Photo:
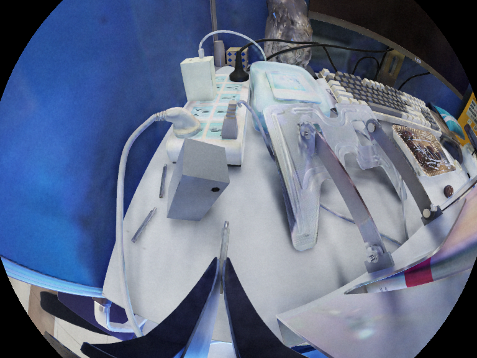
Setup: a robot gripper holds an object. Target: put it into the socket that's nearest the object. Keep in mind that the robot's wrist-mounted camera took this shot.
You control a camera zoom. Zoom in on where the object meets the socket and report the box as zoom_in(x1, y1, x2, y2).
zoom_in(180, 180, 290, 290)
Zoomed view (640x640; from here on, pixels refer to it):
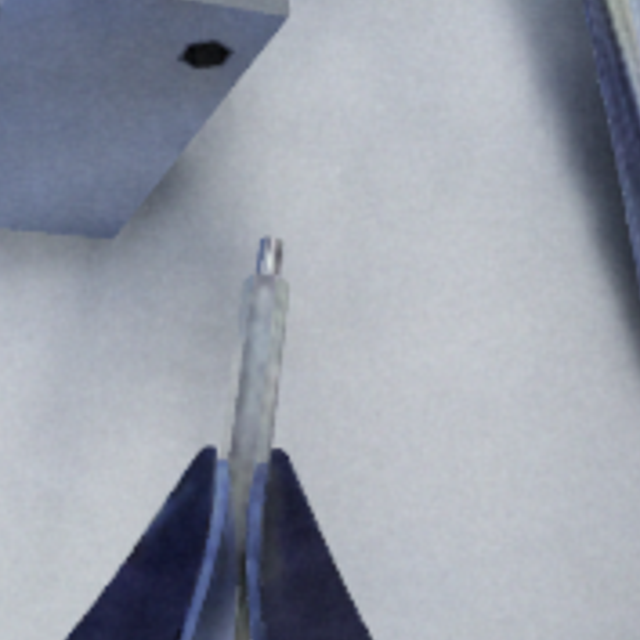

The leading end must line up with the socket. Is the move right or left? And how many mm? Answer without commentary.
left, 5.5 mm

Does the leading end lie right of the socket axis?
yes

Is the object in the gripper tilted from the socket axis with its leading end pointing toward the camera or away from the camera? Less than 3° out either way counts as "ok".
away

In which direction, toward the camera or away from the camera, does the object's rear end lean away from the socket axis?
toward

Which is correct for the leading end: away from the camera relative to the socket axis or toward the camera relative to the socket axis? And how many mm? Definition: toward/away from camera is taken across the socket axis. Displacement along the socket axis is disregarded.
away, 5.1 mm

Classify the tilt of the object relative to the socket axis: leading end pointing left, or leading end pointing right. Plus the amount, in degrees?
right, 13.2°

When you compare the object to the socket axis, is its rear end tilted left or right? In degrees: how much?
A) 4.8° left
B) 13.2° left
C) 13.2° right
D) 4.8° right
B
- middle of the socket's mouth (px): (205, 55)
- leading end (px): (272, 242)
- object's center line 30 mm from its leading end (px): (241, 484)
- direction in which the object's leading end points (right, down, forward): [0.08, -0.73, 0.68]
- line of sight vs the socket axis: 57.7°
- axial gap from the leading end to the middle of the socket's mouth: 24.2 mm
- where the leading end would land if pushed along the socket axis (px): (250, 71)
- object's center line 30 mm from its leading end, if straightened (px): (307, 489)
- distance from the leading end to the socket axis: 7.5 mm
